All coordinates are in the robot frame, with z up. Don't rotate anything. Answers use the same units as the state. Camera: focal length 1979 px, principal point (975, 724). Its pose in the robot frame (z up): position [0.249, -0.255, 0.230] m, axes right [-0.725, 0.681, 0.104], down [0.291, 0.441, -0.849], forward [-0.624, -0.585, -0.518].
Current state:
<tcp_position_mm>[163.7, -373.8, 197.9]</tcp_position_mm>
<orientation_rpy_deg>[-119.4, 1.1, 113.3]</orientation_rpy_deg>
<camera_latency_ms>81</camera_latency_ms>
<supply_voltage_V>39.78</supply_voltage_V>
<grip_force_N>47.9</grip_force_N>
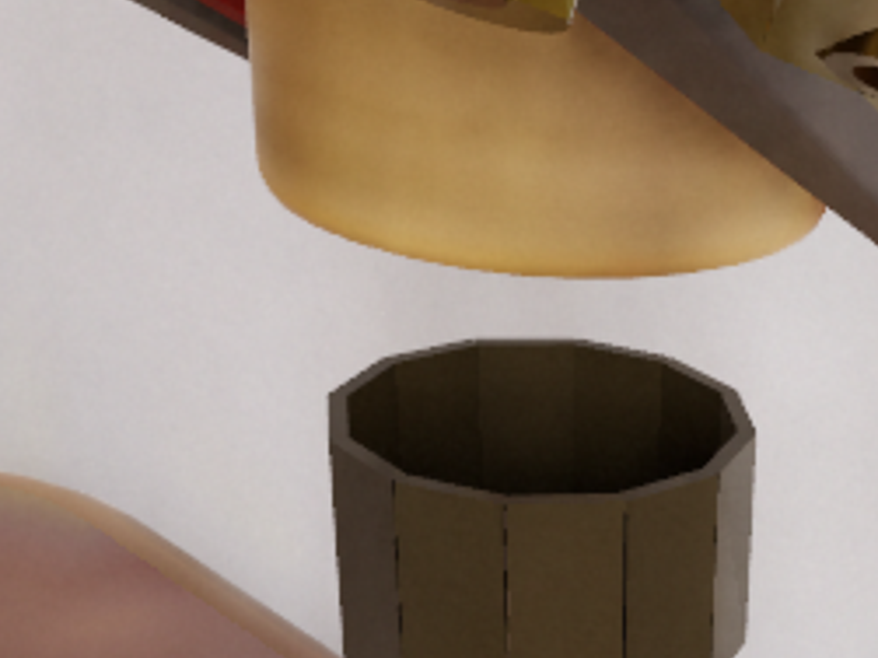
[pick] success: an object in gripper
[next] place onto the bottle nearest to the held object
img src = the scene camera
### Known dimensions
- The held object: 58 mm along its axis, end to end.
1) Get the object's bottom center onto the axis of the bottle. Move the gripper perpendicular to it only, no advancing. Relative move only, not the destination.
[-2.9, -5.8, 0.0]
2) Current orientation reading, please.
[-119.4, 1.1, 113.3]
